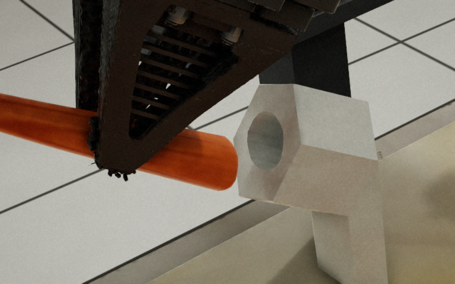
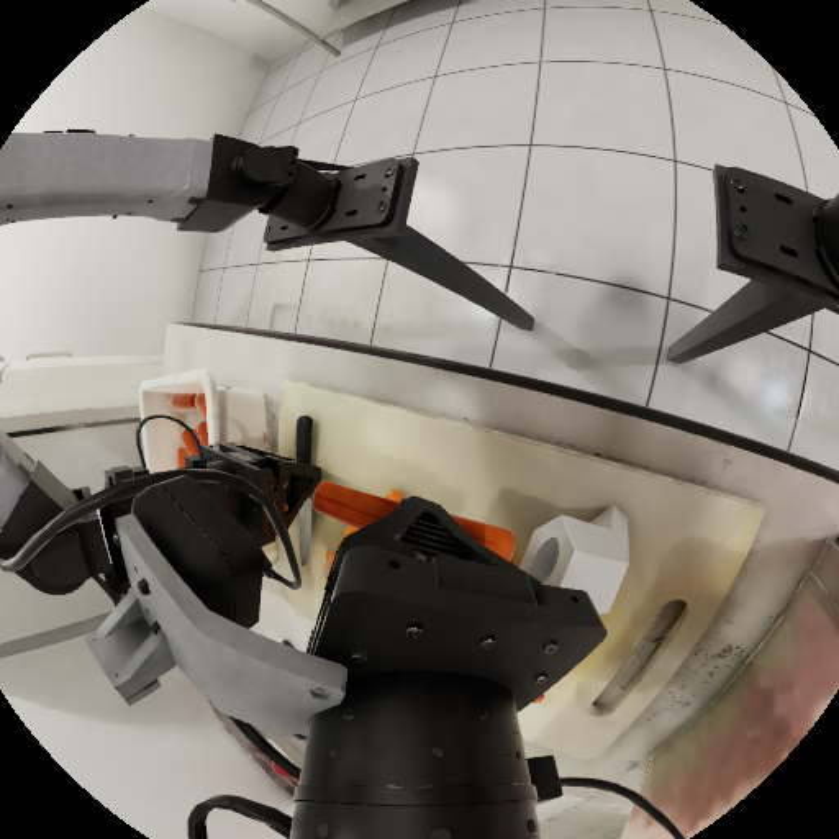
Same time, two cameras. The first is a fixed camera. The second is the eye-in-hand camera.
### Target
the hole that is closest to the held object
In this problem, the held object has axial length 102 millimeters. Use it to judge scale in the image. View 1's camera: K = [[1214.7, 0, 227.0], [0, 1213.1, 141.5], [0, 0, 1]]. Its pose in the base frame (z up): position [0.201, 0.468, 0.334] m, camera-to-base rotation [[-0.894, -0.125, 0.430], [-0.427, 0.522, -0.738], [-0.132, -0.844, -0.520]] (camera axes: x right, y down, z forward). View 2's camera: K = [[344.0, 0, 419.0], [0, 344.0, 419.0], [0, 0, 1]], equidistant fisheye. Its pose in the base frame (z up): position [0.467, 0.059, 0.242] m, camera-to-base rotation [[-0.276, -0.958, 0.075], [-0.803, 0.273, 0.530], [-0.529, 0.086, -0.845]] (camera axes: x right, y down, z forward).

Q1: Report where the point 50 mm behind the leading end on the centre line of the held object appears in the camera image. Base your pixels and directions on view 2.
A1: [415, 528]

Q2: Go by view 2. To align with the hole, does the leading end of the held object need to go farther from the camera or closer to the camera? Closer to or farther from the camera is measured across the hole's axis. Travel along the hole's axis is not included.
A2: closer

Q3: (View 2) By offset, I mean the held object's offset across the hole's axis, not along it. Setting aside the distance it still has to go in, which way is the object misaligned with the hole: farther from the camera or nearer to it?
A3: Farther

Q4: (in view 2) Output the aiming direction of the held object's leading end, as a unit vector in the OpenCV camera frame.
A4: [0.94, 0.34, 0.09]

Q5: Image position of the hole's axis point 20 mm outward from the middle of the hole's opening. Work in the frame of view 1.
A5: [221, 131]

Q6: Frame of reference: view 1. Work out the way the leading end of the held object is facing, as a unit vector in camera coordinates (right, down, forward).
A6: [0.85, 0.21, 0.48]

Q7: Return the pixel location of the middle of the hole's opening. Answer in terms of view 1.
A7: [265, 141]

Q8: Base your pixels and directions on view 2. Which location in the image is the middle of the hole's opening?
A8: [542, 563]

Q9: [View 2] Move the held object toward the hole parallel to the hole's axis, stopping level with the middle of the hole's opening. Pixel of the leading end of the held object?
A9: [531, 561]

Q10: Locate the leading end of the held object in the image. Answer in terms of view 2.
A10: [505, 554]

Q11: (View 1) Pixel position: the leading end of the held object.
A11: [227, 165]

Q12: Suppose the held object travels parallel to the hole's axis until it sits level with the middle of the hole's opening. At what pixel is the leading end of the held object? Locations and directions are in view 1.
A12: [263, 172]

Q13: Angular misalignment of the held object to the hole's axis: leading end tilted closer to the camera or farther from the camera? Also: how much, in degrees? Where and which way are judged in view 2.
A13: farther, 1°

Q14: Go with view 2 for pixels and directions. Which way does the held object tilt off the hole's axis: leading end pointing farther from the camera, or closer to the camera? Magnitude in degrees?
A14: farther, 1°

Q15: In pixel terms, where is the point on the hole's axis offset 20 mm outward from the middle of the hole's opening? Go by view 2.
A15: [508, 554]

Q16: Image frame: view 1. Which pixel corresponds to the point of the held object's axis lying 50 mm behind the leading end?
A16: [110, 138]

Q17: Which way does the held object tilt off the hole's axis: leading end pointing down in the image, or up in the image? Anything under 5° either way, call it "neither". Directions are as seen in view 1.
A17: neither
